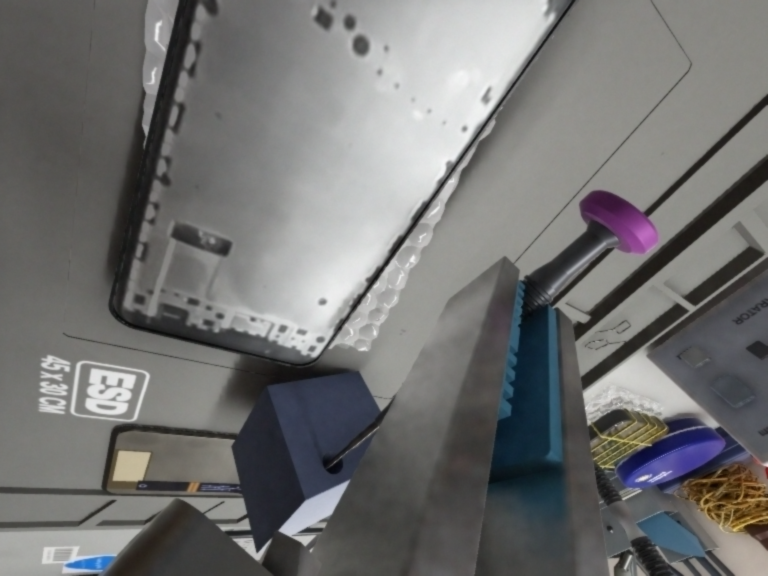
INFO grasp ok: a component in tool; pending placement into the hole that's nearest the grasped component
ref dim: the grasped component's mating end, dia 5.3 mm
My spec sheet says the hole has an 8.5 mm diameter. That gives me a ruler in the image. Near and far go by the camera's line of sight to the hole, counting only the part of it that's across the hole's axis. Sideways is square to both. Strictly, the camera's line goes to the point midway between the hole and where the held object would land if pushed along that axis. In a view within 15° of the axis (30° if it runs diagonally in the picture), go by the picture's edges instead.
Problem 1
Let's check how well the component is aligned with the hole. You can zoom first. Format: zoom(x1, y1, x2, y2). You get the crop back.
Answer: zoom(280, 400, 380, 500)
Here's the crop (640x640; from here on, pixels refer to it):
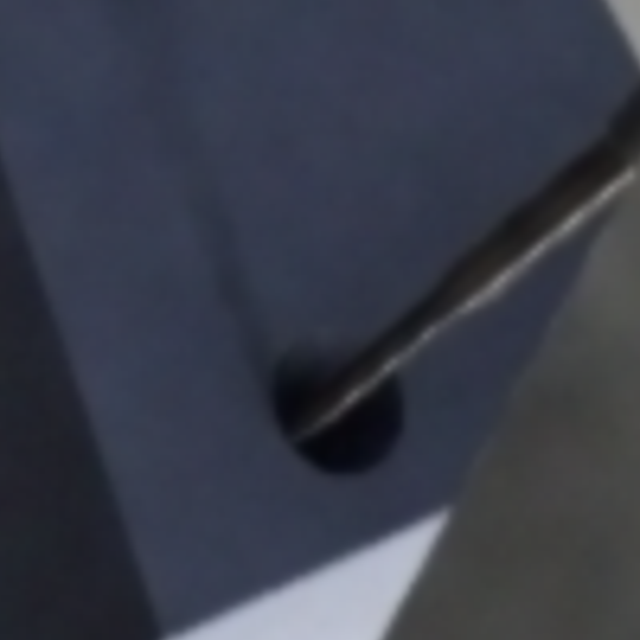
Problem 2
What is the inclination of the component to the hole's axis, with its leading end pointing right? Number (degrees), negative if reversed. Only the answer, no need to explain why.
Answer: -7
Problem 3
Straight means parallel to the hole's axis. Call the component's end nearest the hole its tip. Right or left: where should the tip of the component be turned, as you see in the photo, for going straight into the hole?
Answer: right
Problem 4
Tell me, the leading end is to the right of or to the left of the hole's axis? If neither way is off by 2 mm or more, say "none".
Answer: none
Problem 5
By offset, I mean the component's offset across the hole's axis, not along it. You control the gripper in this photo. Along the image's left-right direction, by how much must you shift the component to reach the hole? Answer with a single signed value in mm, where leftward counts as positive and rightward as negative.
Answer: -0.8 mm
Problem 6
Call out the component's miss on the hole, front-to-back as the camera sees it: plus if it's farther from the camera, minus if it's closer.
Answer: -4.0 mm
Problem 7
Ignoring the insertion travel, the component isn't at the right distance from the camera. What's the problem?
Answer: It's too close to the camera.
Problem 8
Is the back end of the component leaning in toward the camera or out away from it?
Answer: away
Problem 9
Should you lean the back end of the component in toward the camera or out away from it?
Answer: toward
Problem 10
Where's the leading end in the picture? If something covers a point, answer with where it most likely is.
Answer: (289, 434)
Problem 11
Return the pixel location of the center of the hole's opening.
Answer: (338, 399)
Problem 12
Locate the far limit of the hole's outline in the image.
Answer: (380, 351)
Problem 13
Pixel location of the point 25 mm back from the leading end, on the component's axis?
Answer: (572, 195)
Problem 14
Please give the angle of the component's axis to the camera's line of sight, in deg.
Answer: 46°
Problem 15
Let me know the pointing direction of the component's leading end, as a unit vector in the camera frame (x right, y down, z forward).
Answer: [-0.66, 0.68, 0.30]
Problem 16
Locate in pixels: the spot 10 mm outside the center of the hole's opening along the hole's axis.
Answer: (415, 312)
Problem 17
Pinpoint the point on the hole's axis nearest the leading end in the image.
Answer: (340, 397)
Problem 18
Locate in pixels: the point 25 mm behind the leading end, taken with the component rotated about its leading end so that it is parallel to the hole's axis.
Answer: (494, 200)
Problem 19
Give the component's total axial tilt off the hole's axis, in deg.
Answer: 13°
